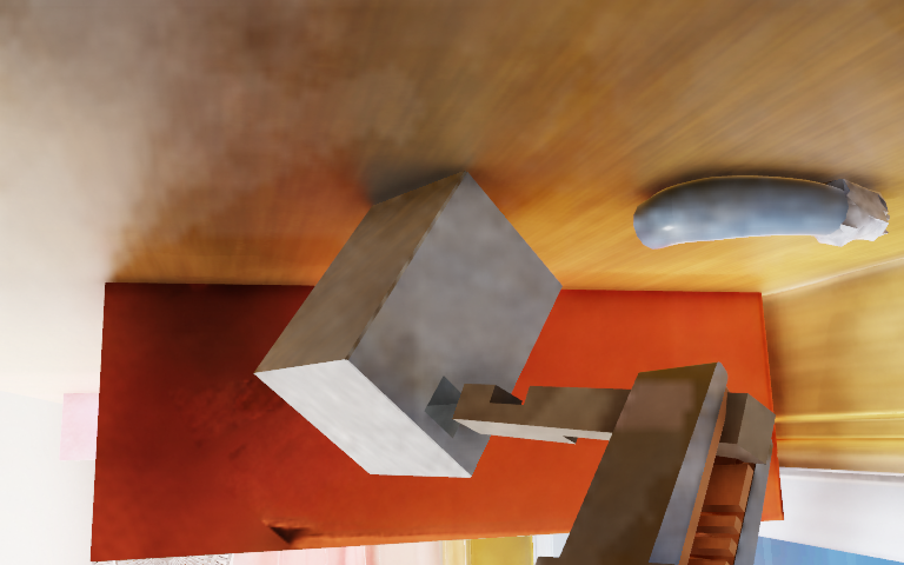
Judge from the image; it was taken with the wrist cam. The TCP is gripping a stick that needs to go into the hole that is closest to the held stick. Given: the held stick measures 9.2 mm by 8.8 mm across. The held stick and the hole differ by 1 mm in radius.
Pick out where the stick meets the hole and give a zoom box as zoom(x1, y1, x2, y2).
zoom(340, 320, 560, 540)
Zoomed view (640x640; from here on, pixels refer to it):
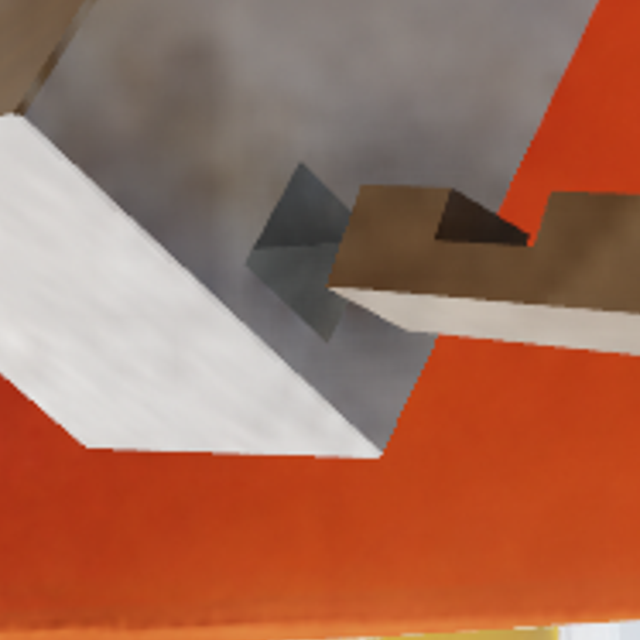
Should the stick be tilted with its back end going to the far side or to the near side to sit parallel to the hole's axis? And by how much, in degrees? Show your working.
If it were straight, the stick would be seen about 43° from end-on
It's seen about 40° from end-on
Its back end leans 43 - 40 = 3° to the near side, so its leading end points to the far side
=> Far side, 3 degrees
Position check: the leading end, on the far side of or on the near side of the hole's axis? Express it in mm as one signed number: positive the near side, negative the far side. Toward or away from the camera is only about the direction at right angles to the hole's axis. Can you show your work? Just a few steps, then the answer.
Leading end at [383, 257], hole at [314, 252]
Gap along the axis ≈ 8.7 mm
Pushed straight in, it lands at [312, 261]
Its miss has a component of 2.0 px to the near side
Scale that way ≈ 8.91 px/mm
Offset = 2.0 / 8.91 = 0.2 mm
=> +0.2
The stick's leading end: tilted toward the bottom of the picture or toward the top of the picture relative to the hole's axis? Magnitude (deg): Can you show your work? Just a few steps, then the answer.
Leading end at [383, 257]
20 mm back along its center line: [556, 269]
If it were straight, that would be at [566, 246]
The difference has a component of 22.3 px toward the bottom of the picture
At about 13.56 px/mm, that's 22.3 / 13.56 = 1.6 mm
Its back end leans asin(1.6 / 20) = 5° that way, so its leading end points toward the top of the picture
=> Up, 5 degrees
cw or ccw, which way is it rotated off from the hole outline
ccw
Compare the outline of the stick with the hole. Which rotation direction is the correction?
Clockwise
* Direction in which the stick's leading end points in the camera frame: [-0.62, 0.08, 0.78]
